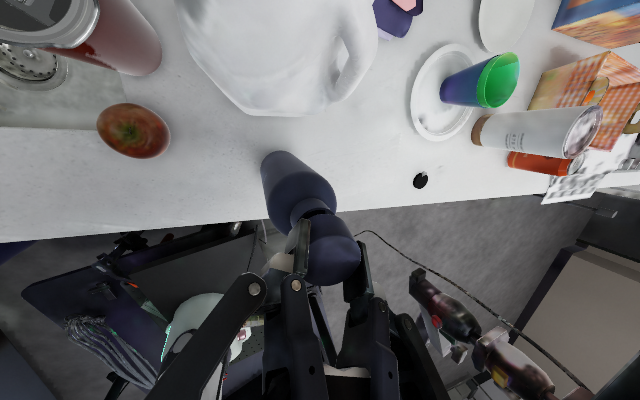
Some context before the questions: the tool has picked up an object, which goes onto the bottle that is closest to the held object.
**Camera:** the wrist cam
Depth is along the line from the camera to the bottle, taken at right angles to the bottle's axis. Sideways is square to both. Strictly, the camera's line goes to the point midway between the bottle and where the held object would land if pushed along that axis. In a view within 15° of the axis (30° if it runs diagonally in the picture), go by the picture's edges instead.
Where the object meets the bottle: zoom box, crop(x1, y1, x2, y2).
crop(270, 190, 370, 290)
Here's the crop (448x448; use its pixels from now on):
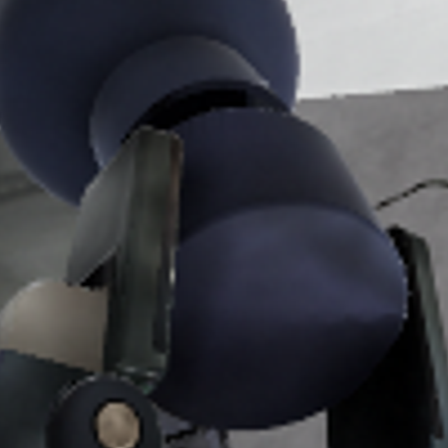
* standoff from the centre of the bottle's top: 1.23 cm
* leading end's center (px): (233, 213)

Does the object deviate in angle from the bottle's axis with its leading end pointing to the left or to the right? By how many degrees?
9° right
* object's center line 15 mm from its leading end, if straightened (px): (265, 264)
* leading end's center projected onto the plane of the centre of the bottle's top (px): (211, 178)
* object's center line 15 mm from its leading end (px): (251, 270)
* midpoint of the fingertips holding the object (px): (257, 205)

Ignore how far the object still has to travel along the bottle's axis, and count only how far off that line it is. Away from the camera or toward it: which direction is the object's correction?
Toward the camera.

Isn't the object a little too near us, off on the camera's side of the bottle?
No
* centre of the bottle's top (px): (210, 169)
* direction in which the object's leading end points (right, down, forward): [-0.18, -0.41, 0.90]
